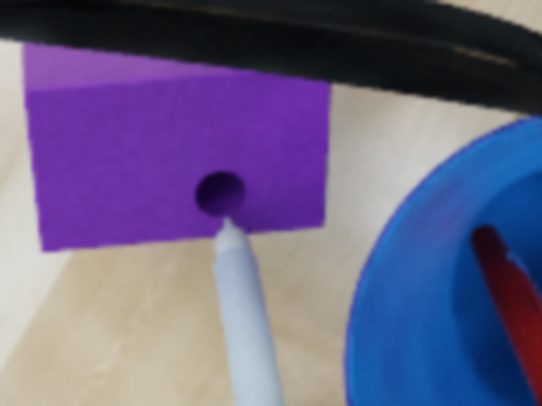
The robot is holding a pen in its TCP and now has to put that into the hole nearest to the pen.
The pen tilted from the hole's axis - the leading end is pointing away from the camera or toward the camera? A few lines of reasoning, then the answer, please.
Leading end at (227, 217)
30 mm back along its center line: (246, 323)
If it were straight, that would be at (255, 310)
The difference has a component of 10.6 px away from the camera
At about 4.52 px/mm, that's 10.6 / 4.52 = 2.3 mm
Its back end leans asin(2.3 / 30) = 4° that way, so its leading end points toward the camera
Answer: Toward
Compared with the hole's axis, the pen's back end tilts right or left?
Left
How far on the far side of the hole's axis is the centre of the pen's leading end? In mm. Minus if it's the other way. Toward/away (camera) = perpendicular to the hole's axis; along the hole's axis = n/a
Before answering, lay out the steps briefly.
Leading end at (227, 217), hole at (220, 194)
Gap along the axis ≈ 1.2 mm
Pushed straight in, it lands at (226, 214)
Its miss has a component of 21.4 px away from the camera
Scale that way ≈ 4.36 px/mm
Offset = 21.4 / 4.36 = 4.9 mm
Answer: +4.9
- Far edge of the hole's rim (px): (226, 215)
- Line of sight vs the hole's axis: 32 deg
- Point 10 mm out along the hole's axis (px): (228, 221)
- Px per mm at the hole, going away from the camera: 4.4
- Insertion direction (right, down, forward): [-0.06, -0.59, 0.81]
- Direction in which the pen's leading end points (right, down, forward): [-0.01, -0.67, 0.74]
